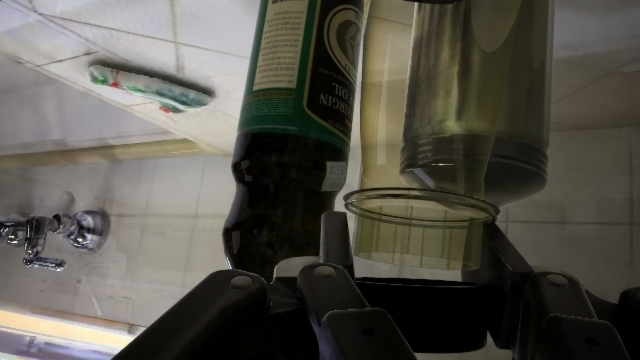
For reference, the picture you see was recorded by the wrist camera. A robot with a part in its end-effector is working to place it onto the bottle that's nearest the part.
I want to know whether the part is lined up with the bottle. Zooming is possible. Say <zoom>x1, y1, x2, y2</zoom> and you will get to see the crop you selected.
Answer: <zoom>260, 90, 530, 360</zoom>
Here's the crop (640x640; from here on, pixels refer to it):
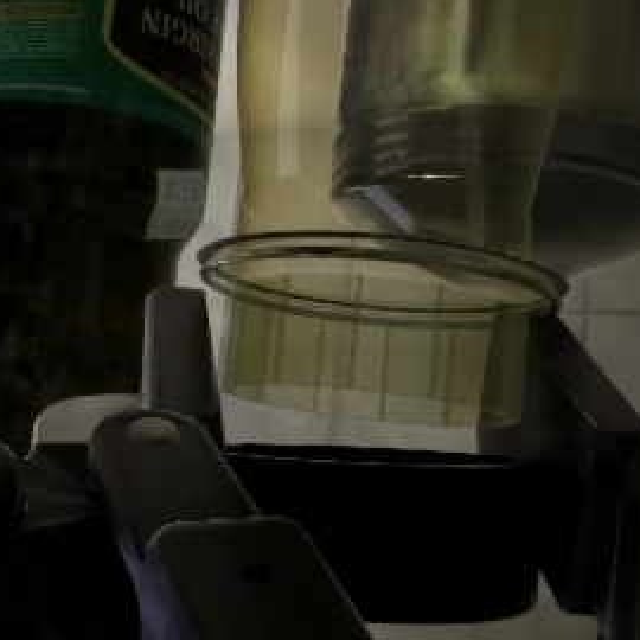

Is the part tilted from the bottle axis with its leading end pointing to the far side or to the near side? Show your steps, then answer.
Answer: If it were straight, the part would be seen about 86° from end-on
It's seen about 93° from end-on
Its back end leans 93 - 86 = 7° to the far side, so its leading end points to the near side
Answer: Near side

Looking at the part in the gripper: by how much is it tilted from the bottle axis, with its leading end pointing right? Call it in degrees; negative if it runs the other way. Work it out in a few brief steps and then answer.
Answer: Leading end at (361, 452)
10 mm back along its center line: (359, 540)
If it were straight, that would be at (354, 540)
The difference has a component of 5.3 px right
At about 8.84 px/mm, that's 5.3 / 8.84 = 0.6 mm
Its back end leans asin(0.6 / 10) = 3° that way, so its leading end points left
Answer: -3
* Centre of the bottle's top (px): (366, 406)
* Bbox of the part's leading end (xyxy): [188, 441, 543, 467]
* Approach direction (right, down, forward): [0.12, -0.97, 0.23]
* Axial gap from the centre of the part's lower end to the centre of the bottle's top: 5.3 mm
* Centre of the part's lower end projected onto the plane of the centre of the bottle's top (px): (365, 407)
